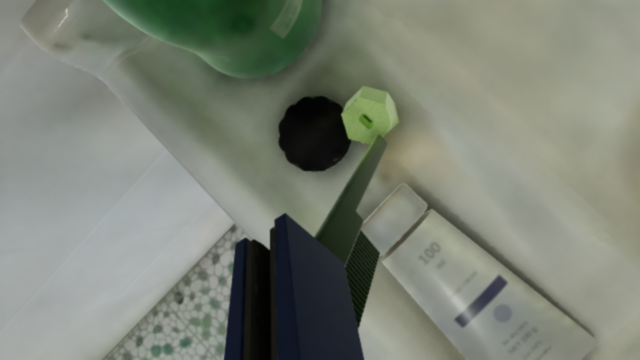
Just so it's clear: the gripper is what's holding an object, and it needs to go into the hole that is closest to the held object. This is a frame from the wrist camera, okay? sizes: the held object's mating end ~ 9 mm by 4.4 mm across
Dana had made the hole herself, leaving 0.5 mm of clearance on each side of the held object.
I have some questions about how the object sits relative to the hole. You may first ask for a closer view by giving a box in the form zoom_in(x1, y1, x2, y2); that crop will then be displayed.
zoom_in(320, 70, 420, 170)
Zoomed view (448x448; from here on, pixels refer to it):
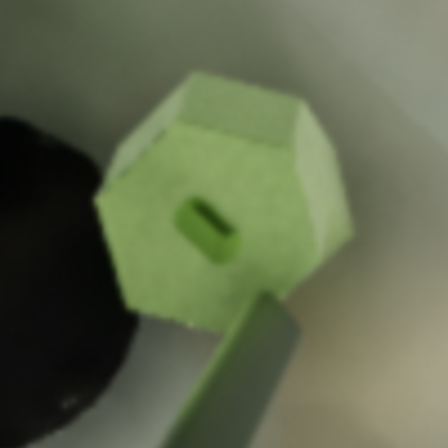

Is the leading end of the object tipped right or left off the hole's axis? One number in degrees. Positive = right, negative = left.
5

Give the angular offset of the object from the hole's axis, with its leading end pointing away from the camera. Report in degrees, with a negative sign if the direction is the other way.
5

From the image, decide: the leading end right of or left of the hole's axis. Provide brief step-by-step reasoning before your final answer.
Leading end at (275, 318), hole at (207, 230)
Gap along the axis ≈ 0.6 mm
Pushed straight in, it lands at (276, 316)
Its miss has a component of 85.1 px right
Scale that way ≈ 7.48 px/mm
Offset = 85.1 / 7.48 = 11.4 mm
Final answer: Right

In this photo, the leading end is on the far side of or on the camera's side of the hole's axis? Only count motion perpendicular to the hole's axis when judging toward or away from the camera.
Far side

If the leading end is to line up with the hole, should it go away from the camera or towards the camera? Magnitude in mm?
Towards, 9.7 mm
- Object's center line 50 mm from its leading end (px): (226, 409)
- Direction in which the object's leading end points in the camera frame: [0.22, -0.28, 0.93]
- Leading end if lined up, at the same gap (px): (207, 232)
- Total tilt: 7°
